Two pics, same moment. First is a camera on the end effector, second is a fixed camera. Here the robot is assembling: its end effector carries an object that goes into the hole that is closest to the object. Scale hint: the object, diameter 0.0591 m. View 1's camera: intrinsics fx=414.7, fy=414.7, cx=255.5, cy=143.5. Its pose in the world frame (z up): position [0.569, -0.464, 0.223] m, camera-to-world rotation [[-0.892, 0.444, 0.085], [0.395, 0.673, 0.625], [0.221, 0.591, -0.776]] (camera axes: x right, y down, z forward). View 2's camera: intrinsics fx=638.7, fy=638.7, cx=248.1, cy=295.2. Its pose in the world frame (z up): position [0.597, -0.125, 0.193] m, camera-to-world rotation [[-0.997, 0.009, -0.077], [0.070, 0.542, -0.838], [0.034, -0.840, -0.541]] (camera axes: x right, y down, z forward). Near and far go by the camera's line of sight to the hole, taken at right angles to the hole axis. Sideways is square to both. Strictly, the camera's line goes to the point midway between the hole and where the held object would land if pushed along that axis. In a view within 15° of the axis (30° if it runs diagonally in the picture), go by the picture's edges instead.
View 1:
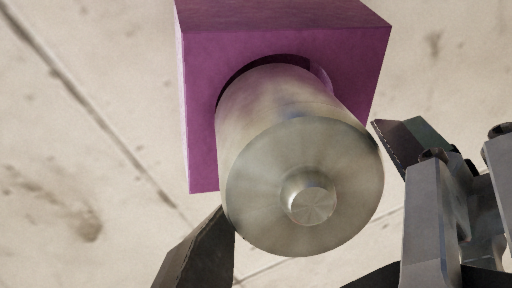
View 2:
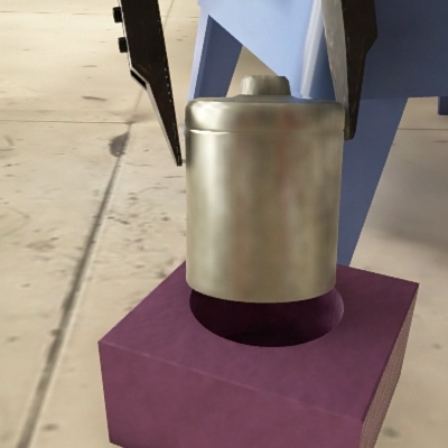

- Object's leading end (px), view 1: (275, 122)
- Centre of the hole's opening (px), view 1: (275, 110)
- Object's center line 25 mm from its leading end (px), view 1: (284, 143)
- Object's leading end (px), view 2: (260, 279)
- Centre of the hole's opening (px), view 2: (266, 300)
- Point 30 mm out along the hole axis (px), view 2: (270, 234)
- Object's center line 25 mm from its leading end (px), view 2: (262, 217)
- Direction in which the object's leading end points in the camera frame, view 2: [-0.02, 0.95, 0.31]
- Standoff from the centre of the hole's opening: 9.7 mm
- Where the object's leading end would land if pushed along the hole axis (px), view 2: (259, 299)
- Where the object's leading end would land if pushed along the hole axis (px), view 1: (270, 112)

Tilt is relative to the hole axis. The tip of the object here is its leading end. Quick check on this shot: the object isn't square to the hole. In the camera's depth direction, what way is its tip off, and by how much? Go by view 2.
Toward the camera, 15°

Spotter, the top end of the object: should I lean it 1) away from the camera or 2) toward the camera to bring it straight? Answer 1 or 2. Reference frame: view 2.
2

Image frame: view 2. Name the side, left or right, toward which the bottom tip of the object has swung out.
right
